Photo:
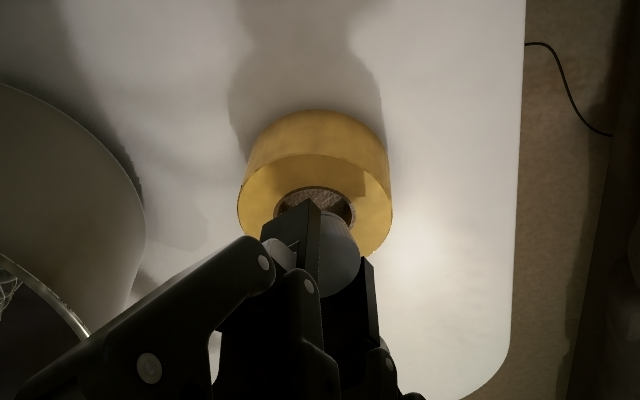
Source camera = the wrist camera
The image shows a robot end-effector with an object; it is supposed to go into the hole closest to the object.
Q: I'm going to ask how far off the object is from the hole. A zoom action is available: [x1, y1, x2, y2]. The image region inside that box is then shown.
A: [230, 160, 400, 330]
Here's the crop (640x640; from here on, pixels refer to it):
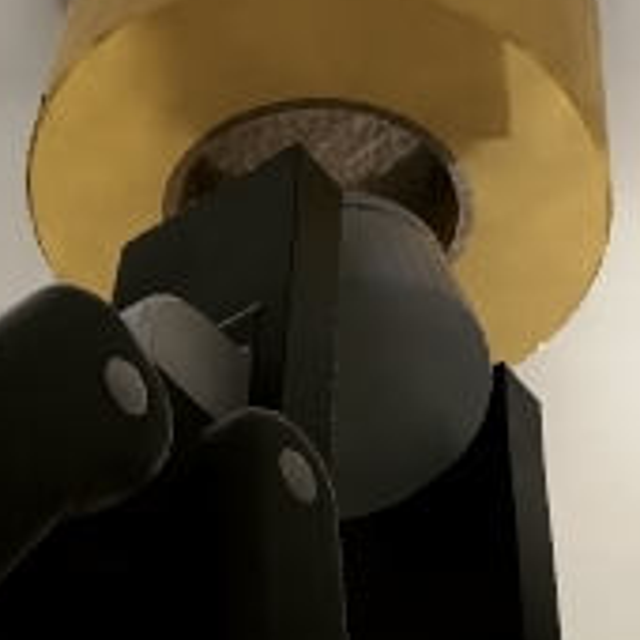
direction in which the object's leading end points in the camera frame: [-0.20, -0.45, 0.87]
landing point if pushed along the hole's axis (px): (321, 210)
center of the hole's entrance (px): (317, 216)

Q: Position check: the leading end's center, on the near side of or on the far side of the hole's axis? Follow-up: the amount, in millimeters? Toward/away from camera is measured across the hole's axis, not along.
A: near side, 1 mm

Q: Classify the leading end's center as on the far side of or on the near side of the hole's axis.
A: near side

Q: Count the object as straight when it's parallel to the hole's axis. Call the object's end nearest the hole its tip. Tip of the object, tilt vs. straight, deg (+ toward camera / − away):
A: -13°

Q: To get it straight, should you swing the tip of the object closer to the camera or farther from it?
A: closer

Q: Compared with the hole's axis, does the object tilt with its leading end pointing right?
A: no

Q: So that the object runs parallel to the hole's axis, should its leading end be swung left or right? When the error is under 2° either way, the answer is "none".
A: right
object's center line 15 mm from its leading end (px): (341, 400)
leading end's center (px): (310, 315)
